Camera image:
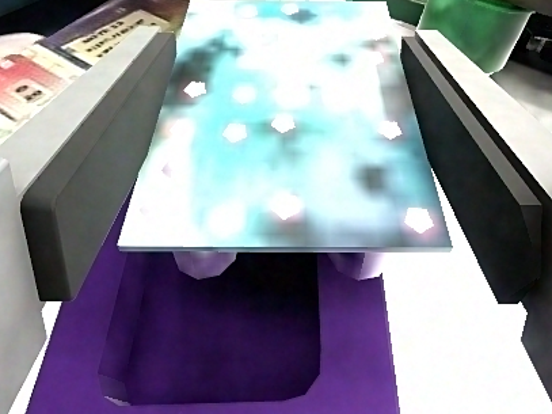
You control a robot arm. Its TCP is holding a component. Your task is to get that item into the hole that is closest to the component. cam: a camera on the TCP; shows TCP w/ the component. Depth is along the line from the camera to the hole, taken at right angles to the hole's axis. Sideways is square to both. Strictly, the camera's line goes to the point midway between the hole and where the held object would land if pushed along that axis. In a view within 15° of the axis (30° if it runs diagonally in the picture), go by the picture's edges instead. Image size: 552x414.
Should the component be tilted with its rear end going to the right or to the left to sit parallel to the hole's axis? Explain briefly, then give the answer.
Leading end at (285, 150)
10 mm back along its center line: (285, 117)
If it were straight, that would be at (277, 121)
The difference has a component of 9.9 px to the right
At about 5.59 px/mm, that's 9.9 / 5.59 = 1.8 mm
Its rear end leans asin(1.8 / 10) = 10° that way, so its leading end points to the left
=> Left

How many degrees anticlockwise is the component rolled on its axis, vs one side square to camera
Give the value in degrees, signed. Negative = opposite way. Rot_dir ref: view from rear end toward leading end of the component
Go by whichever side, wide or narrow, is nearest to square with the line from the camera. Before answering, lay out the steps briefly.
Across its leading end, its midline runs from (196, 148) to (374, 151)
Square to the camera, that would run from (196, 149) to (374, 150)
So it's rolled about 1° clockwise
=> -1

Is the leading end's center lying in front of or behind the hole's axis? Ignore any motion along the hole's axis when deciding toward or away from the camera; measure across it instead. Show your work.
Leading end at (285, 150), hole at (222, 234)
Gap along the axis ≈ 8.2 mm
Pushed straight in, it lands at (291, 170)
Its miss has a component of 23.8 px away from the viewer
Scale that way ≈ 4.75 px/mm
Offset = 23.8 / 4.75 = 5.0 mm
=> Behind

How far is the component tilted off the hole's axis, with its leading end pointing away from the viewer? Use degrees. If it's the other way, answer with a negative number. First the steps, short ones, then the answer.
Leading end at (285, 150)
10 mm back along its center line: (285, 117)
If it were straight, that would be at (277, 121)
The difference has a component of 0.9 px away from the viewer
At about 4.73 px/mm, that's 0.9 / 4.73 = 0.2 mm
Its rear end leans asin(0.2 / 10) = 1° that way, so its leading end points toward the viewer
=> -1

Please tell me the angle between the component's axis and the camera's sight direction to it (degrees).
35 deg

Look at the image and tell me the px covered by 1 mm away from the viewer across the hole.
5.1
